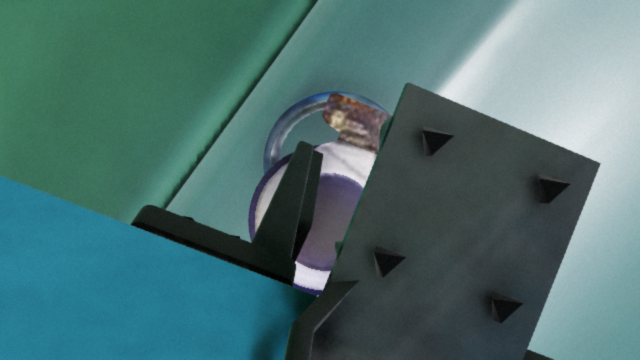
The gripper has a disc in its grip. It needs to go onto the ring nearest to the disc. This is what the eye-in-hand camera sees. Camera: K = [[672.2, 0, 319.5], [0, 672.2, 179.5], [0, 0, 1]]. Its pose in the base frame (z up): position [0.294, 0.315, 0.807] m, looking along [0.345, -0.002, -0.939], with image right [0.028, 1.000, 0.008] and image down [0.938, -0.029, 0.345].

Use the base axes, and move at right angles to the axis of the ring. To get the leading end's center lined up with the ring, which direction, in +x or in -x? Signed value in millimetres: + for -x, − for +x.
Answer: -4.0

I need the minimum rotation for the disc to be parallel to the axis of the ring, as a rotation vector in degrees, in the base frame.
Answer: [1, 8, 0]

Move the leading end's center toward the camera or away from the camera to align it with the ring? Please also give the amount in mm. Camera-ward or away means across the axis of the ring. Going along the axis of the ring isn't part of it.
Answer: away, 4.1 mm

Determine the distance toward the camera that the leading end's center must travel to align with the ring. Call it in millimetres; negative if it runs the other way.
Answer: -4.1

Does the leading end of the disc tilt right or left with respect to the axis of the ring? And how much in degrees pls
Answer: left, 1°

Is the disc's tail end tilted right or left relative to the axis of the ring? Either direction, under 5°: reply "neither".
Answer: neither

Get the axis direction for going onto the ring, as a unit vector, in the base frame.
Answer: [0.00, 0.00, -1.00]

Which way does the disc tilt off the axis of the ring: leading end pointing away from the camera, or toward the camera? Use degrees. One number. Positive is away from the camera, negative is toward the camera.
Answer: 7

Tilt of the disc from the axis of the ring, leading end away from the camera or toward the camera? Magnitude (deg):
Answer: away, 7°

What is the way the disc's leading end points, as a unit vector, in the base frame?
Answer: [0.13, -0.01, -0.99]

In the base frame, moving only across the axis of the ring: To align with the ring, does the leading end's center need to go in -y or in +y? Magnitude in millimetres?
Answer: +y, 1.2 mm

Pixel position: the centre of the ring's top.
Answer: (336, 165)

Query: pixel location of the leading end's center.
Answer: (335, 198)

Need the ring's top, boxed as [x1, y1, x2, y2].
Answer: [263, 94, 407, 231]

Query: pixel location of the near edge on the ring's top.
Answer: (329, 93)

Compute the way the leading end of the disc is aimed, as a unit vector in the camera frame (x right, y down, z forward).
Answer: [-0.02, -0.22, 0.98]

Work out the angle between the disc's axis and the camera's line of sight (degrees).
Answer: 14°

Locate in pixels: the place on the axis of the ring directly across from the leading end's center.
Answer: (340, 211)

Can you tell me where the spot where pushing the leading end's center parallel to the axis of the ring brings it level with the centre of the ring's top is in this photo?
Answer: (332, 154)
